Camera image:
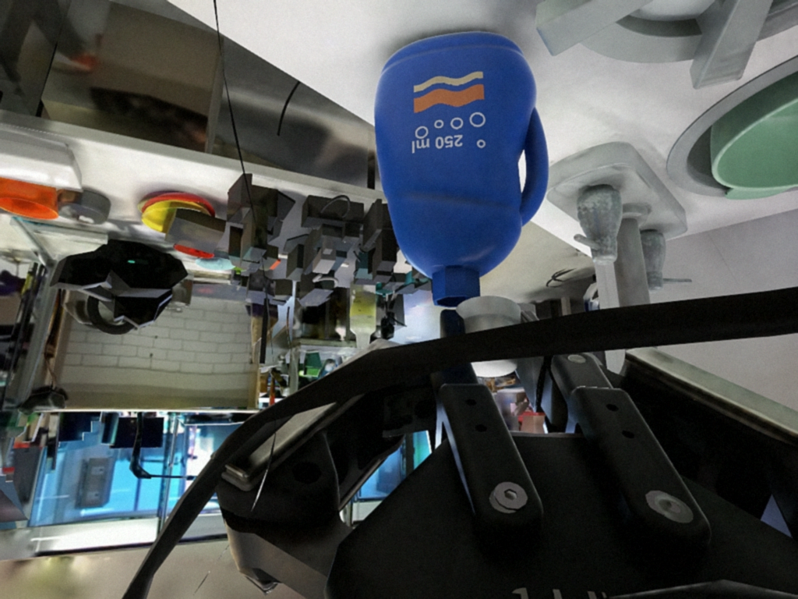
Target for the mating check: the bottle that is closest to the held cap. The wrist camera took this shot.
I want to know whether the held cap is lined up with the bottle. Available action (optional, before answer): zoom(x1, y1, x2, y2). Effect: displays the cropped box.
zoom(380, 210, 590, 420)
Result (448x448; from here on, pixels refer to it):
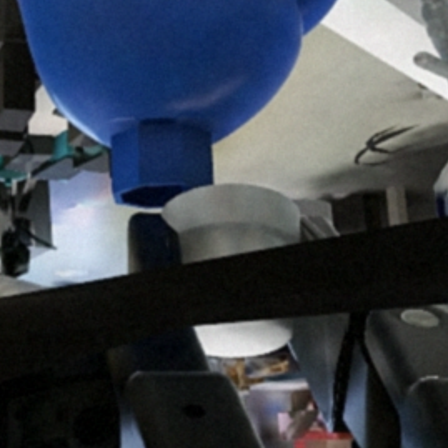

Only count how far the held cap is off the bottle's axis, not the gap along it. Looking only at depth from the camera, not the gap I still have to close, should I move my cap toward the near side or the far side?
Toward the far side.

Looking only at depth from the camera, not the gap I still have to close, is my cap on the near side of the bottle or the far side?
It's on the near side.

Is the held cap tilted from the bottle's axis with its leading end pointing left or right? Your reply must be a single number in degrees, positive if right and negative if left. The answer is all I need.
0

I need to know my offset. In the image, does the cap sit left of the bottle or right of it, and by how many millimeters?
Right of it, 11.6 mm

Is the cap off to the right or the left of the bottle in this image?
The right

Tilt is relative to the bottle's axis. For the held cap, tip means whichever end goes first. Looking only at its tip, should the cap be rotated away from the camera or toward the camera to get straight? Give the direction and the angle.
Toward the camera, 15°

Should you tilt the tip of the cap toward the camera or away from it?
toward
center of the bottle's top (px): x=163, y=196
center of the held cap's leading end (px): x=228, y=216
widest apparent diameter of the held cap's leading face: 140 px
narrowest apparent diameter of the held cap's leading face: 66 px
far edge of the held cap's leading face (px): x=228, y=248
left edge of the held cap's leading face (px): x=158, y=219
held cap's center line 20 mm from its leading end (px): x=235, y=319
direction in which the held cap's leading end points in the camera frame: [0.05, -0.86, 0.50]
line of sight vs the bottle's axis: 75°
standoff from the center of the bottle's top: 5.0 mm
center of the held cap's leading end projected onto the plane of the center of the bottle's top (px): x=227, y=190
